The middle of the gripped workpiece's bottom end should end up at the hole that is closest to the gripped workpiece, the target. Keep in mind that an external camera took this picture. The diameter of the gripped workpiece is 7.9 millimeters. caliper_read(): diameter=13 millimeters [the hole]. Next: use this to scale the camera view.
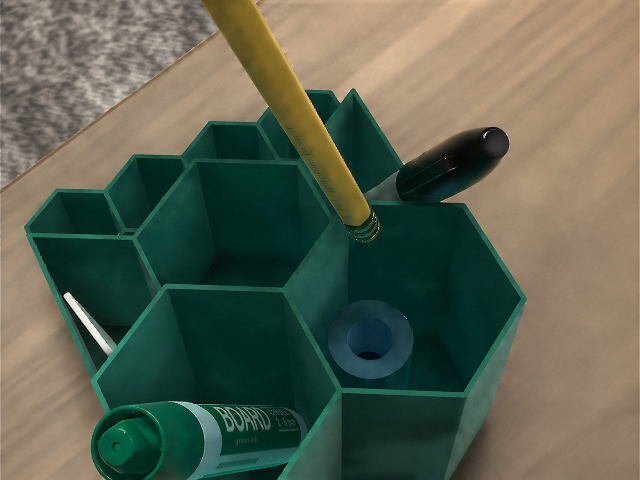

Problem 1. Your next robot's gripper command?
Swing the gripped workpiece's back end 11° right and 10° farther from the camera, pivoting on its leading end. Move the gripped workpiece 2.3 mm right and 6.5 mm closer to the camera. Then guide it straight in.
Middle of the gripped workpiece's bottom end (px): [366, 231]
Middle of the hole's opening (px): [370, 338]
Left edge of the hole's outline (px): [347, 337]
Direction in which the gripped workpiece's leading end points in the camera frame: [0.22, 0.31, 0.93]
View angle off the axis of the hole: 23°
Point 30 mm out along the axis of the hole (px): [372, 294]
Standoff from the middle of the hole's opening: 53.1 mm
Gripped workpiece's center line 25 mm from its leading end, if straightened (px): [368, 180]
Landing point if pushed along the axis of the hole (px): [363, 317]
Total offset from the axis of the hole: 6.9 mm
